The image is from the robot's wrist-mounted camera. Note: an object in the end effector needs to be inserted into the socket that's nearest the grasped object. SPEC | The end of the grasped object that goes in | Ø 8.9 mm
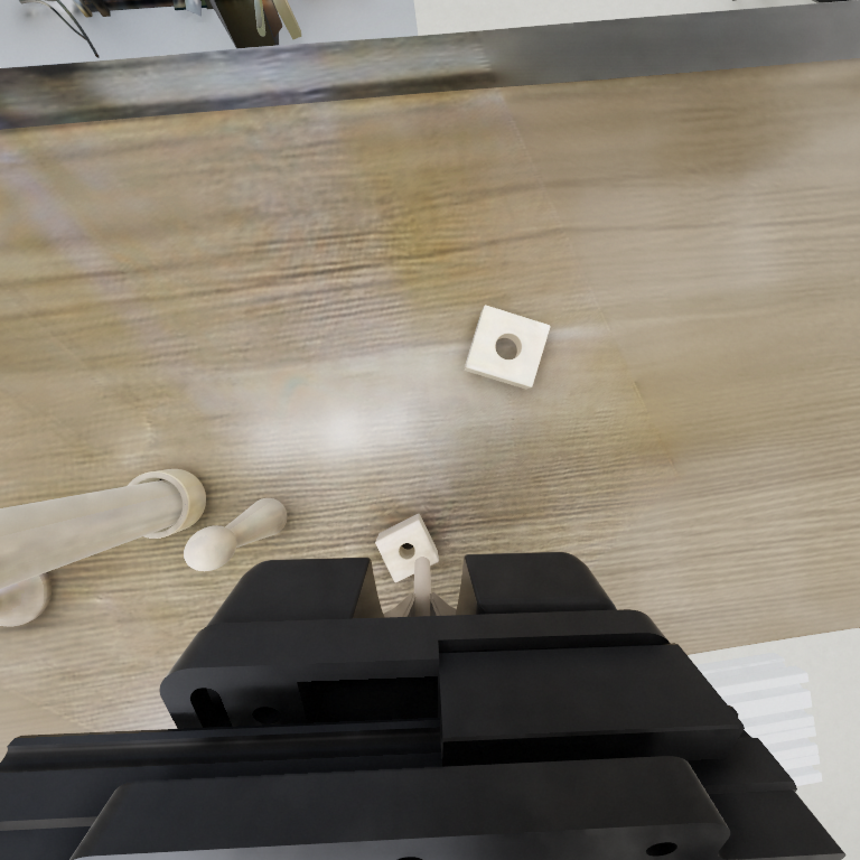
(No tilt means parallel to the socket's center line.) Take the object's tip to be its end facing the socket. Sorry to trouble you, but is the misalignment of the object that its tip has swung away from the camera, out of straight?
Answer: No

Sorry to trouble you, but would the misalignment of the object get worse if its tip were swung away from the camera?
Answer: No

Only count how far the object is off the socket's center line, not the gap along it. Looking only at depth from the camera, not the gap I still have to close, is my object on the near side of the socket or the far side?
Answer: It's on the far side.

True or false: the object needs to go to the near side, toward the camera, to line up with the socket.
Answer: True

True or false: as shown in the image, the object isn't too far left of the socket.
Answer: True

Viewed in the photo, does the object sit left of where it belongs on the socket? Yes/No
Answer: No

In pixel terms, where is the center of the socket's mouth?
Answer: (407, 551)

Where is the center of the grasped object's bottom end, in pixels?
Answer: (422, 562)

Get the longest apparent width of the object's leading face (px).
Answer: 15 px

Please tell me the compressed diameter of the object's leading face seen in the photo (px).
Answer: 12 px

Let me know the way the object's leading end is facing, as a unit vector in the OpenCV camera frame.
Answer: [-0.02, -0.36, 0.93]

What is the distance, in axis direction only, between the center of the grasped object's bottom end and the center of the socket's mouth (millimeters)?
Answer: 11 mm

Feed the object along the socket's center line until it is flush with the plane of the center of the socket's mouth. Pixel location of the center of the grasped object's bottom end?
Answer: (422, 554)

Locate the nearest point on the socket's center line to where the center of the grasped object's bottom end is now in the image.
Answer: (406, 559)

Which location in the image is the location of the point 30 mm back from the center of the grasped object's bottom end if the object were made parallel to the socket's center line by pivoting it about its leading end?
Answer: (422, 591)
